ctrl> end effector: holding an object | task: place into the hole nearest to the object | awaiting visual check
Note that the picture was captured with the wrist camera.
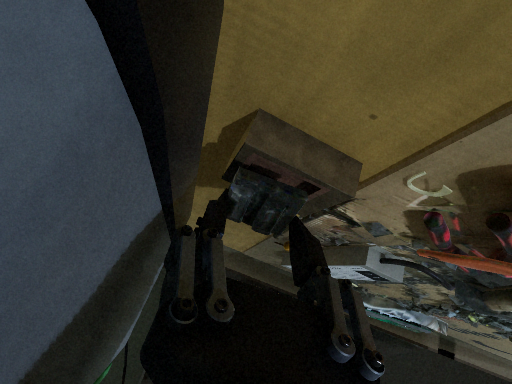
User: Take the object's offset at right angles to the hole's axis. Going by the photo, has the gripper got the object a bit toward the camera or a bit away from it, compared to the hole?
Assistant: A bit toward the camera, 6.3 mm.

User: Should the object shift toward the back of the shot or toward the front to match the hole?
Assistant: Toward the back

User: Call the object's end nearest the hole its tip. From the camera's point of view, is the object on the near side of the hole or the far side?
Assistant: The near side.

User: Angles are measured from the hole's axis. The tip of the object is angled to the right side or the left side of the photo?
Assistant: It is angled to the left side.

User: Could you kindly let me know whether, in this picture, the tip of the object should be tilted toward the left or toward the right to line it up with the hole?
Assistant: The tip should be tilted toward the right.

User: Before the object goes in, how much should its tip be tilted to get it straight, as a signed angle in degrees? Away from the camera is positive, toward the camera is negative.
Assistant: -30°

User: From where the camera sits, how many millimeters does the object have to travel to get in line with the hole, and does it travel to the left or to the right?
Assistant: 8.7 mm, to the right

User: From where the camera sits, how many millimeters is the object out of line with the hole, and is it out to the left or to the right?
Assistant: 8.7 mm, to the left

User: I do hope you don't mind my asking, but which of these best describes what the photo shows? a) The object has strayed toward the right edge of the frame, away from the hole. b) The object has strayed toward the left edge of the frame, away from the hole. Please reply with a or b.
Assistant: b
